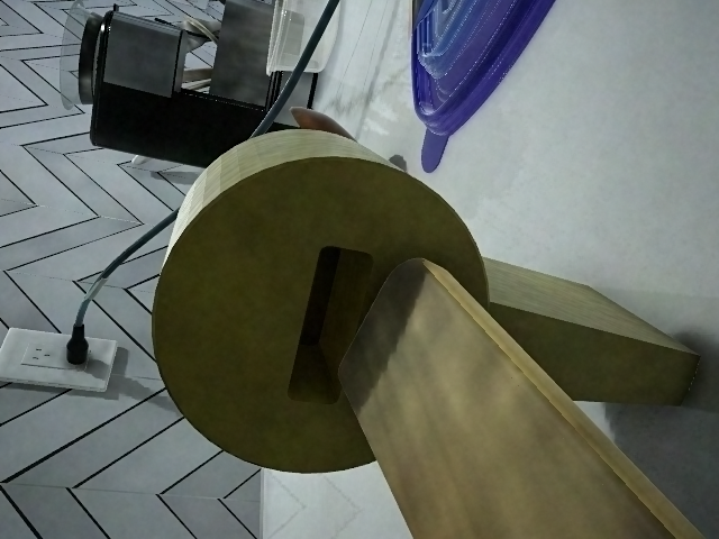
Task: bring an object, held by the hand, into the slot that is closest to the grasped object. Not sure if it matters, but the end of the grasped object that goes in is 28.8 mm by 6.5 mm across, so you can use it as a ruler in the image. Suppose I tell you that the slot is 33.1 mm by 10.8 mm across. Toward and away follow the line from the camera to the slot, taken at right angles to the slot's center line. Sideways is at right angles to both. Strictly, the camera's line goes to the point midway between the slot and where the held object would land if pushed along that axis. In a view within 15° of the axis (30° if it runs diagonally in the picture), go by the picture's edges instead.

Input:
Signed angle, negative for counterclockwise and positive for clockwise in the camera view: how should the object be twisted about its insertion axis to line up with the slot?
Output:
-16°
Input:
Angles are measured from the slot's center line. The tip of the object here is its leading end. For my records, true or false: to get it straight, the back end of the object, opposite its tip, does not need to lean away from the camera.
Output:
True
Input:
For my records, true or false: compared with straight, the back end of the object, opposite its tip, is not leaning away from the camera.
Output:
False
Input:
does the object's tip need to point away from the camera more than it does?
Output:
yes
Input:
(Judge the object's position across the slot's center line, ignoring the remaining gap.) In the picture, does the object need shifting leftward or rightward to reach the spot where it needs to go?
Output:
It needs shifting leftward.
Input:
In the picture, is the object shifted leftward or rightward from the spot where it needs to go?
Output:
It's shifted rightward.
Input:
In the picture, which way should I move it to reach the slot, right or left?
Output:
left
